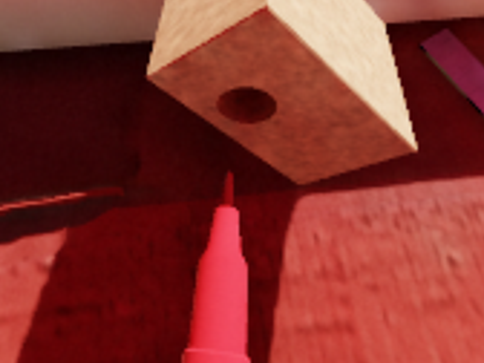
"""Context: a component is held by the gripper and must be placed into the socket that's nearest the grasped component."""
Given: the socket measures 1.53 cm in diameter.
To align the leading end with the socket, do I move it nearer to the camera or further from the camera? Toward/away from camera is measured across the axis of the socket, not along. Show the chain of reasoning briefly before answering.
Leading end at (229, 171), socket at (246, 106)
Gap along the axis ≈ 22.3 mm
Pushed straight in, it lands at (235, 87)
Its miss has a component of 18.4 px nearer to the camera
Scale that way ≈ 2.49 px/mm
Offset = 18.4 / 2.49 = 7.4 mm
So: further
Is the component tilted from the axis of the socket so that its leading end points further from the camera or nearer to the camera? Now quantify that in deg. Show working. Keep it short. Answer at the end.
Leading end at (229, 171)
20 mm back along its center line: (222, 278)
If it were straight, that would be at (222, 275)
The difference has a component of 3.2 px further from the camera
At about 1.8 px/mm, that's 3.2 / 1.8 = 1.8 mm
Its tail end leans asin(1.8 / 20) = 5° that way, so its leading end points nearer to the camera
So: nearer, 5°
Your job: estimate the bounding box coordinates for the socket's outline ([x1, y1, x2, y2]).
[216, 87, 277, 123]
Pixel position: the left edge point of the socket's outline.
(216, 104)
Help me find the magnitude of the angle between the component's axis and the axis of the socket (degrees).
5°
